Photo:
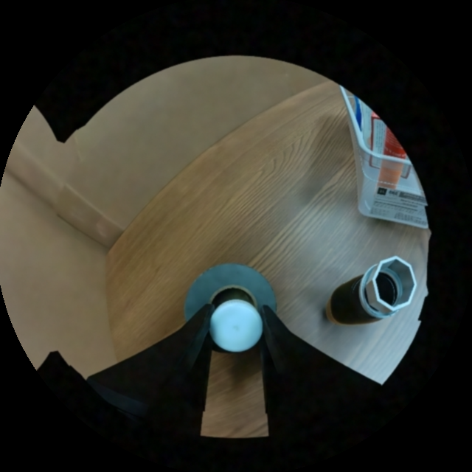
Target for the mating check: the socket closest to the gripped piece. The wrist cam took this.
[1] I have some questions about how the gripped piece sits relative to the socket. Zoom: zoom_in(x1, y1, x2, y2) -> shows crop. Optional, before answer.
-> zoom_in(180, 250, 300, 370)
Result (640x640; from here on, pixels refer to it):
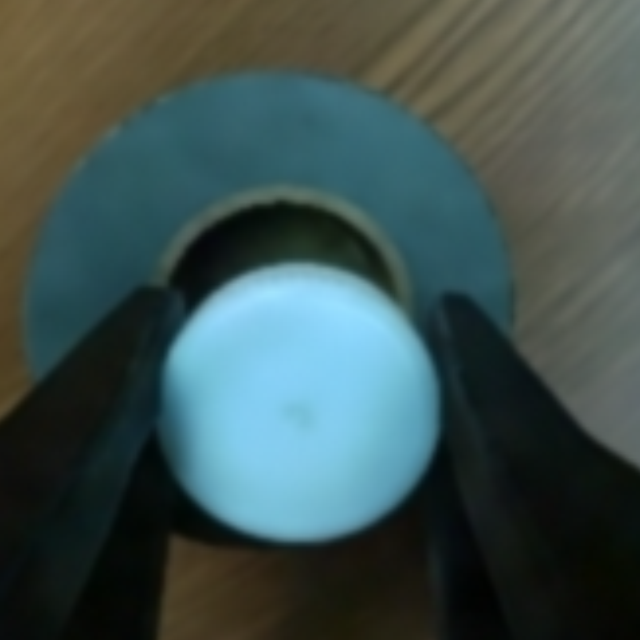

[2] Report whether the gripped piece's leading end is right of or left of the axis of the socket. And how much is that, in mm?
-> Left, 0.5 mm

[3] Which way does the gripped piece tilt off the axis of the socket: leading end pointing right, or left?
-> Right

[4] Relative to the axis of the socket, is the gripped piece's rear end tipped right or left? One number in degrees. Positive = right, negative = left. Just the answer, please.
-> -14

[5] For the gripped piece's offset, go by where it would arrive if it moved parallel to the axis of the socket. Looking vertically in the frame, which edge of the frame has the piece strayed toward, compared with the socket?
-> The bottom edge

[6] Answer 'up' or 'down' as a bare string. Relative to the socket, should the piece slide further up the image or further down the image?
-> up

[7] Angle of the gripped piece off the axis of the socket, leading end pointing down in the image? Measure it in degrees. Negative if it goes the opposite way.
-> 1
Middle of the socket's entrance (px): (283,320)
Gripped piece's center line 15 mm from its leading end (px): (298,417)
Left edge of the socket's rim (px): (160,322)
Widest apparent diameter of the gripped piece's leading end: 258 px
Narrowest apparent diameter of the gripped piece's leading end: 240 px
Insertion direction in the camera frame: [-0.23, 0.28, 0.93]
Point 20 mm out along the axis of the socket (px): (323,348)
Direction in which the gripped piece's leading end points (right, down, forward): [0.00, 0.31, 0.95]
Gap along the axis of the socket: 10.8 mm
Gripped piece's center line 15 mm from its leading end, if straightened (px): (333,419)
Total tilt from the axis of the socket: 14°
